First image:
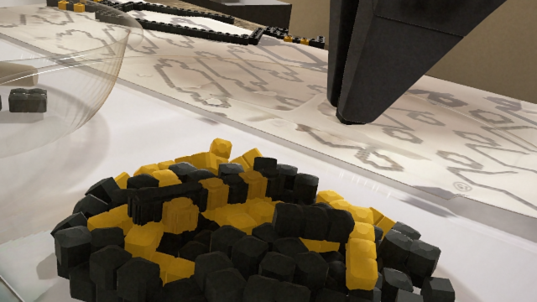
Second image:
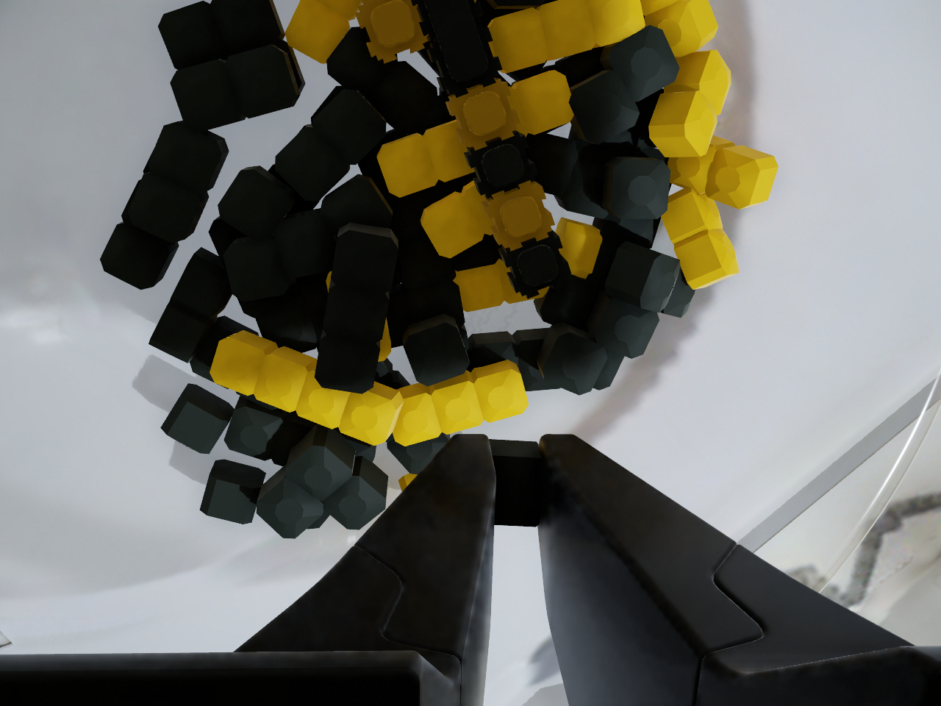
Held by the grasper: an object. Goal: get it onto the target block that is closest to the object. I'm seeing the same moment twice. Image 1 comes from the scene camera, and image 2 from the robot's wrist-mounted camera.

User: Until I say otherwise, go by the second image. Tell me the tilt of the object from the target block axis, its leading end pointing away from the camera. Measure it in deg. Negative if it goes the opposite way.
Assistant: +4
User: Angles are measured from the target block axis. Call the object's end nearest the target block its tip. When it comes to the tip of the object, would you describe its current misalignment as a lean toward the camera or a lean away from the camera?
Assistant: Away
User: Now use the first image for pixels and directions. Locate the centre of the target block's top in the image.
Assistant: (343, 203)
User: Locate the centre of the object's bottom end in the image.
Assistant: (351, 119)
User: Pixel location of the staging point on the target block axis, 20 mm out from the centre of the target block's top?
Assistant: (355, 148)
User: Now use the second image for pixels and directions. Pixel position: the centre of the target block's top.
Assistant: (458, 409)
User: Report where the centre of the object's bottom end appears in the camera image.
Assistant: (509, 473)
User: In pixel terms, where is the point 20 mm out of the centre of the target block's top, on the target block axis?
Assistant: (470, 460)
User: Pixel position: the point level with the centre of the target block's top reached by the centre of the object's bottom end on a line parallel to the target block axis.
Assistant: (486, 399)
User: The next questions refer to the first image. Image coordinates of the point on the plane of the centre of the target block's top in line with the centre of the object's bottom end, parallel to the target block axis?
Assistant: (334, 196)
